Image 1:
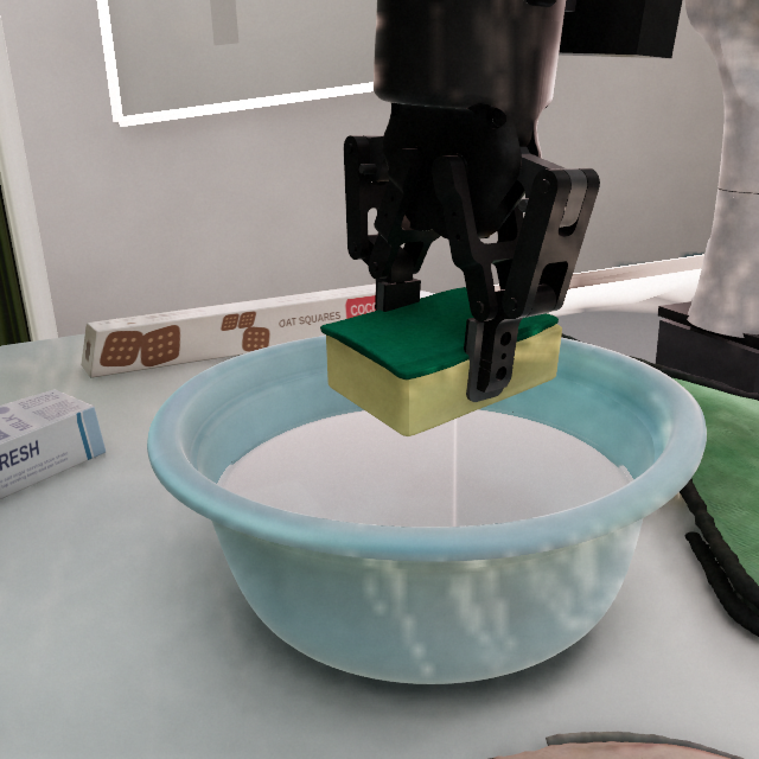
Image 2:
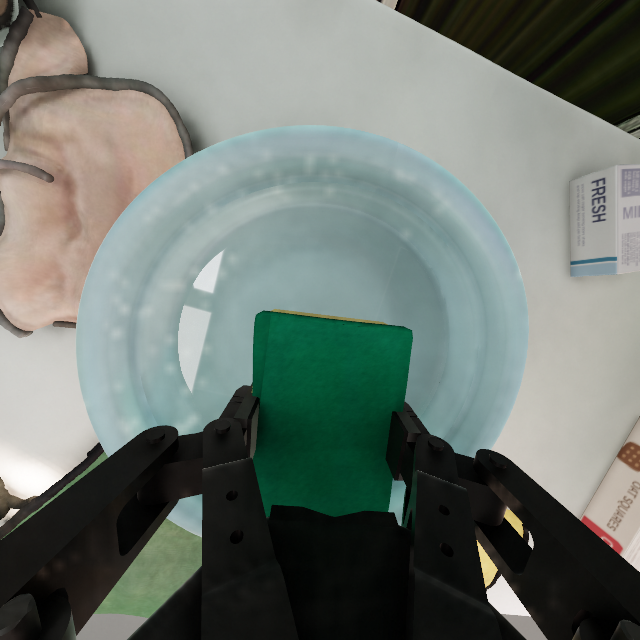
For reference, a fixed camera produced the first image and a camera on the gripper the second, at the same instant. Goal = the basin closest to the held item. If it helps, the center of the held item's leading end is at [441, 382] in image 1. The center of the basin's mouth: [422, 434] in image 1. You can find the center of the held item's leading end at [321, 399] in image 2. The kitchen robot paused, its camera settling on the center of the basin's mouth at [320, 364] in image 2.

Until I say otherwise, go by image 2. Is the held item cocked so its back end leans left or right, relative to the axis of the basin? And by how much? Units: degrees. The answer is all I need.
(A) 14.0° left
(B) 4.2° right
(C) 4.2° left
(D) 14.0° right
C
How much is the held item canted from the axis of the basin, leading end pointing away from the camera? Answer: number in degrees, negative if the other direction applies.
+4.6
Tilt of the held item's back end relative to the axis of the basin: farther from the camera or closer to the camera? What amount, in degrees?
4.6° closer
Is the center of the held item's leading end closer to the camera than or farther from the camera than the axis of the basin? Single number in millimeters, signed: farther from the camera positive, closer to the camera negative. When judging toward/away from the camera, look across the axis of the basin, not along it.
+10
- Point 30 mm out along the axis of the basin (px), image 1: [422, 377]
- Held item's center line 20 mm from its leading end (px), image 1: [442, 344]
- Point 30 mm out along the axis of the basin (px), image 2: [326, 385]
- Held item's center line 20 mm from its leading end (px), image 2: [322, 418]
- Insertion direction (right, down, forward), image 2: [-0.11, -0.20, 0.97]
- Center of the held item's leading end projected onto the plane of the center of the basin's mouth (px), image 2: [316, 379]
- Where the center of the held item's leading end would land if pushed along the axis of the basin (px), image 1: [441, 429]
